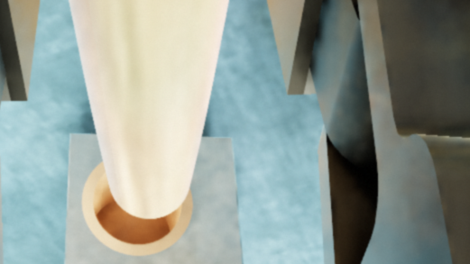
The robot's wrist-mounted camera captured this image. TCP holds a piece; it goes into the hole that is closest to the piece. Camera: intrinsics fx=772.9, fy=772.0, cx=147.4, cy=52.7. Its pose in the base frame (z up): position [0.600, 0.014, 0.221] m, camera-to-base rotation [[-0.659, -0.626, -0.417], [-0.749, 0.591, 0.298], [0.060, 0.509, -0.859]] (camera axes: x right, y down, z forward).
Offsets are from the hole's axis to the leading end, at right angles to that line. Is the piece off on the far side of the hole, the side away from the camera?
Yes

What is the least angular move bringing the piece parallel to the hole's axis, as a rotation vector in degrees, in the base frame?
[8, 4, -5]

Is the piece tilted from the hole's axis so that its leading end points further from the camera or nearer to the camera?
further

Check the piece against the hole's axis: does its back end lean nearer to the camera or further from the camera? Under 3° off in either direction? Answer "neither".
nearer

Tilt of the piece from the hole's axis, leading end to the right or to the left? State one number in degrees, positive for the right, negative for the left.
4

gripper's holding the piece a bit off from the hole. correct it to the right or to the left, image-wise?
to the left

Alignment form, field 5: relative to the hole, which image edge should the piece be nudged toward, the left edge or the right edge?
Left edge

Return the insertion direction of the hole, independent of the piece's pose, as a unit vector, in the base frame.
[-0.63, 0.64, -0.45]

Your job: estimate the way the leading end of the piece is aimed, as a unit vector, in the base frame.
[-0.64, 0.51, -0.57]
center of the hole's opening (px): [137, 201]
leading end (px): [149, 179]
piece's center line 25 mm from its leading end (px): [149, 152]
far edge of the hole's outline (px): [146, 161]
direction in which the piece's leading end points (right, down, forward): [0.00, 0.41, 0.91]
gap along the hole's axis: 15.5 mm
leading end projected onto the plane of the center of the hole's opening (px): [144, 199]
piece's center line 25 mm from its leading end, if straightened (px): [158, 139]
